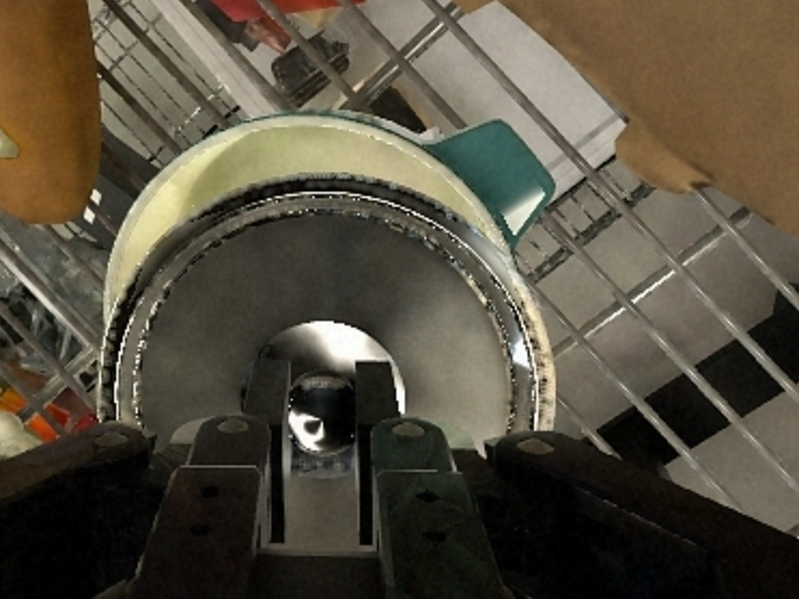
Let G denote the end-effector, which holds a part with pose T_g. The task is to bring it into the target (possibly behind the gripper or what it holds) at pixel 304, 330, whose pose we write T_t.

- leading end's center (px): [321, 394]
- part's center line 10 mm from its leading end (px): [322, 412]
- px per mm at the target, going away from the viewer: 3.2
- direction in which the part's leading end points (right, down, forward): [0.06, -0.16, 0.98]
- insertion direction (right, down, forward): [0.21, -0.22, 0.95]
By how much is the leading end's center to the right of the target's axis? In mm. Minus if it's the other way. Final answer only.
9.9
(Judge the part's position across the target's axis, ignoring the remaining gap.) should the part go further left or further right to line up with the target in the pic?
further left
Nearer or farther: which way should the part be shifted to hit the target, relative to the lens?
Farther
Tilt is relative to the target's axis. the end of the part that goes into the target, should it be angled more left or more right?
right
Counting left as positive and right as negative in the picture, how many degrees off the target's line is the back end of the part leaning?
-7°
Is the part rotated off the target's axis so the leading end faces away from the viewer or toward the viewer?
away
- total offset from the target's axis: 14.9 mm
